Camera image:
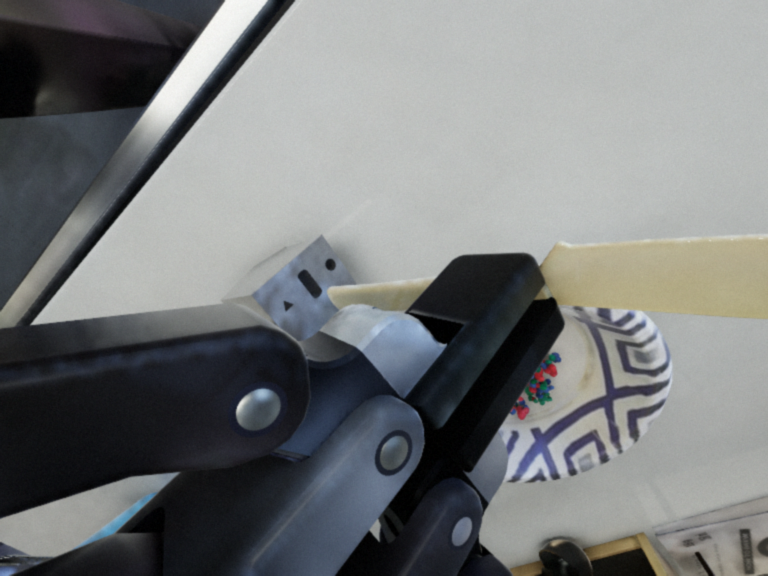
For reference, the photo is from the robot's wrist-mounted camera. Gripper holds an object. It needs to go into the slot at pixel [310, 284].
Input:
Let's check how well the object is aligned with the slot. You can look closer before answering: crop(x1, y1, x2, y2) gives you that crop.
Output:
crop(230, 210, 420, 400)
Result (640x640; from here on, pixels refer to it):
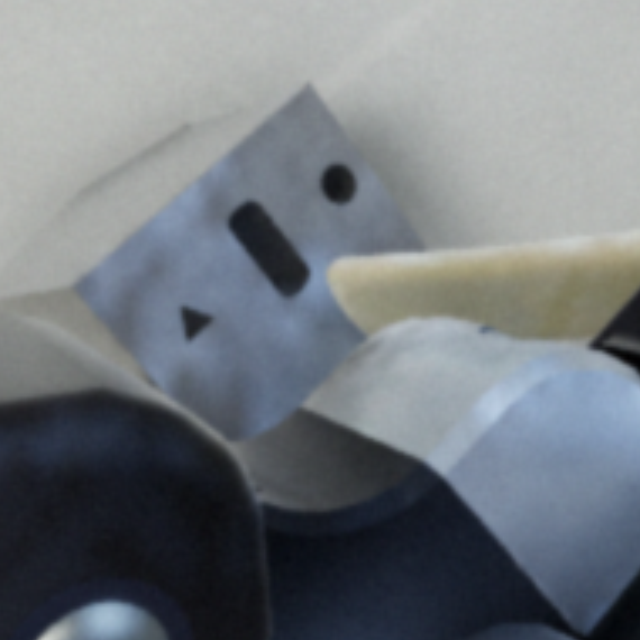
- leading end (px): (349, 303)
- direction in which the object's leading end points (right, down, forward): [-0.66, 0.05, 0.75]
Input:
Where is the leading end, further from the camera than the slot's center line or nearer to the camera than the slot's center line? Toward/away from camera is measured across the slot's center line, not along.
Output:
nearer
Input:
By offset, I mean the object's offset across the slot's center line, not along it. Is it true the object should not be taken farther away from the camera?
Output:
No
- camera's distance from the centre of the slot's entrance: 15.8 cm
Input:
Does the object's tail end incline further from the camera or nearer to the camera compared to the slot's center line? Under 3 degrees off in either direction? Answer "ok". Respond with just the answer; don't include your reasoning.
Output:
ok
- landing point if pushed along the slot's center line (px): (242, 313)
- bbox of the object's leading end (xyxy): [321, 268, 376, 338]
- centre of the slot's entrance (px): (270, 249)
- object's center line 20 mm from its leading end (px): (454, 299)
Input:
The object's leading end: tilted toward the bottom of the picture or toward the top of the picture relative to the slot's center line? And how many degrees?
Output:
up, 1 degree
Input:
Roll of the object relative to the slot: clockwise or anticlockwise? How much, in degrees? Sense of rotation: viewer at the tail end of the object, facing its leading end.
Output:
0 degrees
